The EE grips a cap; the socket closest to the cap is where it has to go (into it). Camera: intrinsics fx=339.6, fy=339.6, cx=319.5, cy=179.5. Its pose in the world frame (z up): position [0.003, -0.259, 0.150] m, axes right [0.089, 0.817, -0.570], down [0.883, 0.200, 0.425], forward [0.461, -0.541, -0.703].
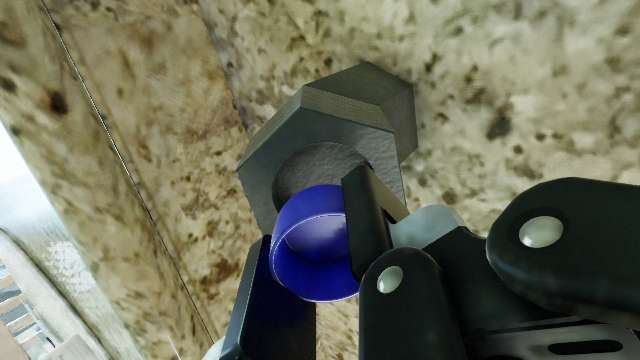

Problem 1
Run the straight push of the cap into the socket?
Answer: Not yet. Swing the cap's back end 3° left and 4° toward the camera, pivoting on its leading end. Then slide it straight in.
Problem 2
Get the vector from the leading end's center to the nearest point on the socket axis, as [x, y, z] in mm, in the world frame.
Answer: [-0.1, 0.2, -0.1]
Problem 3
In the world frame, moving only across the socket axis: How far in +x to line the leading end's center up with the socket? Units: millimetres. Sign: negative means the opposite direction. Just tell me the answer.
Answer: -0.1
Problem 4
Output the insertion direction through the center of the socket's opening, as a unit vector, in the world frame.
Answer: [0.00, -0.58, -0.81]
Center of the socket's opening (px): (324, 192)
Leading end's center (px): (325, 223)
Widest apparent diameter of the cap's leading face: 97 px
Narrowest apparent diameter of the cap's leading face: 78 px
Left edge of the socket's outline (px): (270, 195)
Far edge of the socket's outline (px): (326, 236)
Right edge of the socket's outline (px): (378, 190)
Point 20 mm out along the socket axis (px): (326, 228)
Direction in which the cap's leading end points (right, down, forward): [-0.07, -0.51, 0.85]
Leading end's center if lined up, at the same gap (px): (326, 223)
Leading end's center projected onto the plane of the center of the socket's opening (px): (323, 193)
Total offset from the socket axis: 0.3 mm
